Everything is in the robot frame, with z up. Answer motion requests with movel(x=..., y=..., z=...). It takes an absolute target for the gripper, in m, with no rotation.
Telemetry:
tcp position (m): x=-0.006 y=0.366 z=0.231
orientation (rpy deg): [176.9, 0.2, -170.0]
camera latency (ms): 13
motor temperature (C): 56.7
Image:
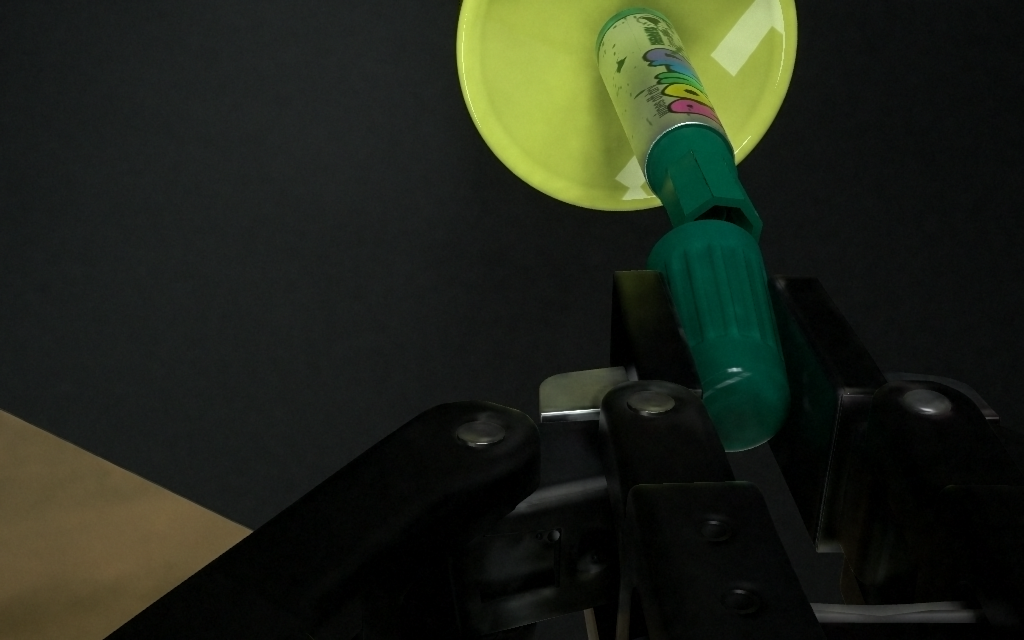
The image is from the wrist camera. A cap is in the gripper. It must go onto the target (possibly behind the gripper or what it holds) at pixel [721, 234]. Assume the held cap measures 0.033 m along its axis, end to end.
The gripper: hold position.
movel(x=-0.006, y=0.366, z=0.231)
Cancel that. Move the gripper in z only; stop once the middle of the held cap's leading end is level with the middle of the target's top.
movel(x=-0.006, y=0.366, z=0.222)
